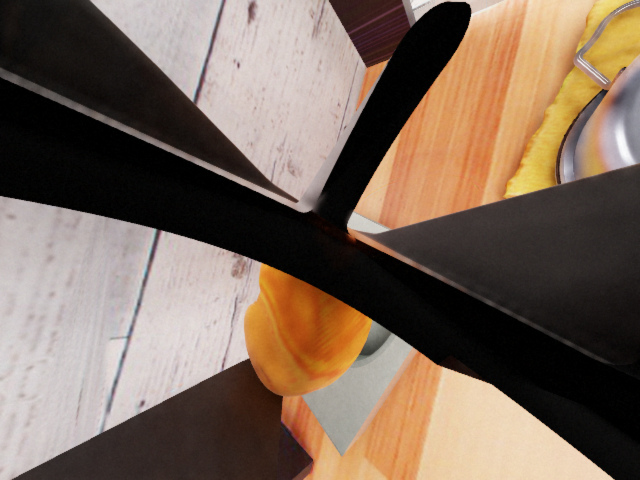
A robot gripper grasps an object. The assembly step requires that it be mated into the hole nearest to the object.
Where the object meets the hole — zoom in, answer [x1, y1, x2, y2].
[250, 140, 500, 390]
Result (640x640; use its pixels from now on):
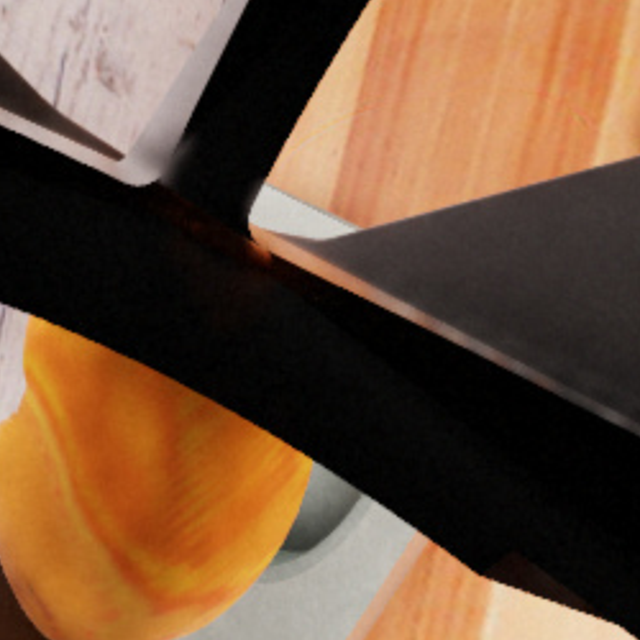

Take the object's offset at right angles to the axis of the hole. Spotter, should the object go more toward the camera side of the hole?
No

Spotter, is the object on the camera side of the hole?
Yes

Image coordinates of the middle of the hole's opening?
(270, 417)

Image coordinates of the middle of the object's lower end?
(171, 424)

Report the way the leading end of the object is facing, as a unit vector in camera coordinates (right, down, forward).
[0.61, 0.16, 0.77]

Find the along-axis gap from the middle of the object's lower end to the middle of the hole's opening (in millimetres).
49.5 mm

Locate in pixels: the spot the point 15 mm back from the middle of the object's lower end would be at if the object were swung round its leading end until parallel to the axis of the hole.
(103, 430)

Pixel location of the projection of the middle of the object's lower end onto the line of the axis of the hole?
(128, 429)

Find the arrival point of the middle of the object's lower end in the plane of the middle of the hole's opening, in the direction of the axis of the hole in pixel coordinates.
(306, 413)
